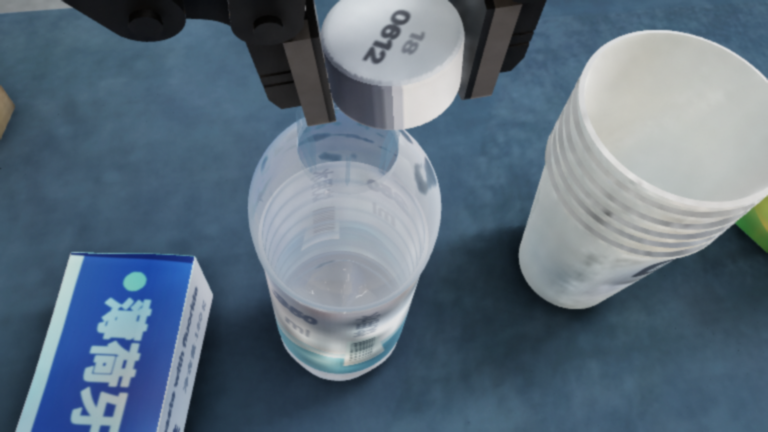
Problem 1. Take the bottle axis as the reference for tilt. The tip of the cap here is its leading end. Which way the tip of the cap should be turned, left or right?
It should be turned to the left.

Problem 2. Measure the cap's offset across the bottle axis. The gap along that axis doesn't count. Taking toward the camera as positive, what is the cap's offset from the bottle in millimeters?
-5.2 mm

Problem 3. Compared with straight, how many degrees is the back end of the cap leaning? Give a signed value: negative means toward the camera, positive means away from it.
+2°

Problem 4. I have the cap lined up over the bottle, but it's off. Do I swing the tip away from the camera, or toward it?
Away from the camera.

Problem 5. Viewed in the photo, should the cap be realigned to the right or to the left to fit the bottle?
Left

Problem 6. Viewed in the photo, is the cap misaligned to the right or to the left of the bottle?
Right
